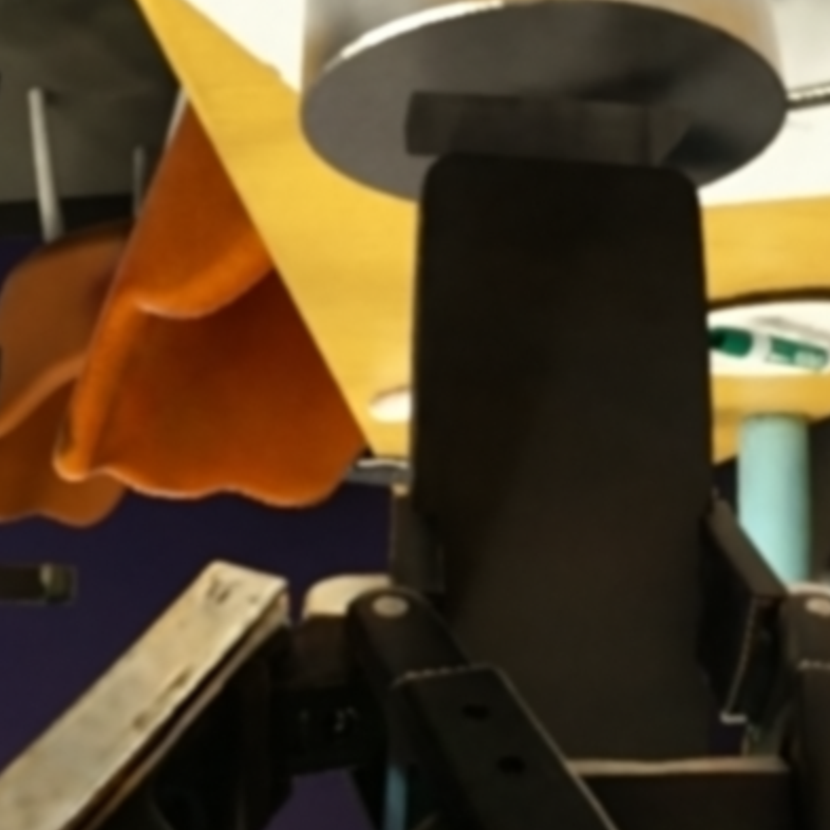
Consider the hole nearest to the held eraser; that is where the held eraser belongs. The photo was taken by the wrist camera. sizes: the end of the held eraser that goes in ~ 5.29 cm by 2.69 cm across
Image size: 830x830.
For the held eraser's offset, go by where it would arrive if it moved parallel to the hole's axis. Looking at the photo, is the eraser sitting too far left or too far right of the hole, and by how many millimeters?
Too far right, 1 mm
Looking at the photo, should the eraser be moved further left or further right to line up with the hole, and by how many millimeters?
Further left, 1 mm
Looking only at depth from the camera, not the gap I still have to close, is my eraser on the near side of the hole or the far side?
It's on the far side.
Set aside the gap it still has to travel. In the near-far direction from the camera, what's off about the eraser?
It's too far from the camera.
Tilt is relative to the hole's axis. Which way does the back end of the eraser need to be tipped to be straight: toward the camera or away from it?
The back end needs to be tipped away from the camera.
